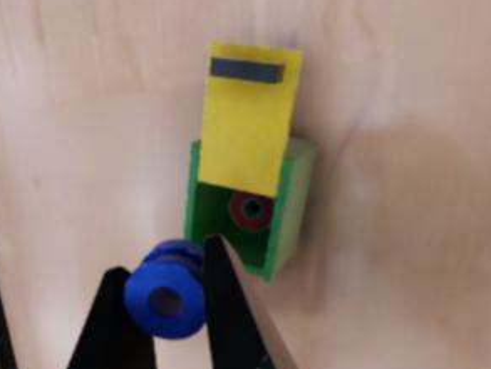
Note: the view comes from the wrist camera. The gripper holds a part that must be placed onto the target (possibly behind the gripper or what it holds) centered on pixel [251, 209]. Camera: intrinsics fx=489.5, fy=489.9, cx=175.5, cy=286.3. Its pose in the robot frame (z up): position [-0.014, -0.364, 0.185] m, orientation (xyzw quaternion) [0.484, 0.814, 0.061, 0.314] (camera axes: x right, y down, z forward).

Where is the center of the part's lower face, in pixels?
(181, 276)

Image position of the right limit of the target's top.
(277, 212)

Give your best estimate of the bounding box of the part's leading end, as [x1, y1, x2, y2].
[143, 238, 221, 311]

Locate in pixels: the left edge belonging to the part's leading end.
(143, 271)

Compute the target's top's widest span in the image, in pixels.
52

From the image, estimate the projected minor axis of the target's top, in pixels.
47

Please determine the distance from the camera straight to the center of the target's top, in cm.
18.6 cm

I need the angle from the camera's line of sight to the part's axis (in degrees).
30

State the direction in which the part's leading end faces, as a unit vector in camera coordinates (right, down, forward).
[0.27, -0.45, 0.85]

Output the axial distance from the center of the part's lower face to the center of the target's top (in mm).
70

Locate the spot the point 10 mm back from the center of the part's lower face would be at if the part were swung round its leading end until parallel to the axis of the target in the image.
(162, 292)

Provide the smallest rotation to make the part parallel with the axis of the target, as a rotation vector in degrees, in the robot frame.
[11, 3, 0]

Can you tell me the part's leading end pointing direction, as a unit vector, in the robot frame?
[0.05, -0.18, -0.98]

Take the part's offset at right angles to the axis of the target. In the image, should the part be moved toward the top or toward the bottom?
Bottom

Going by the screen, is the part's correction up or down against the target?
The correction is down on the screen.

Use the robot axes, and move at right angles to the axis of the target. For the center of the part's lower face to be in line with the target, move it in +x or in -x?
+x

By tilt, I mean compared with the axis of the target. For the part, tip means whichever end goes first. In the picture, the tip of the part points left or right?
left

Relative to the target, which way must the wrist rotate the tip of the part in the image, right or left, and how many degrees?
Right, 11 degrees

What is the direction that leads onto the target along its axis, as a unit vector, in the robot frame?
[0.00, 0.00, -1.00]

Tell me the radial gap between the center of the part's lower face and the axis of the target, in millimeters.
7

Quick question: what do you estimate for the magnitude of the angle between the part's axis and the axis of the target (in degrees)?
11
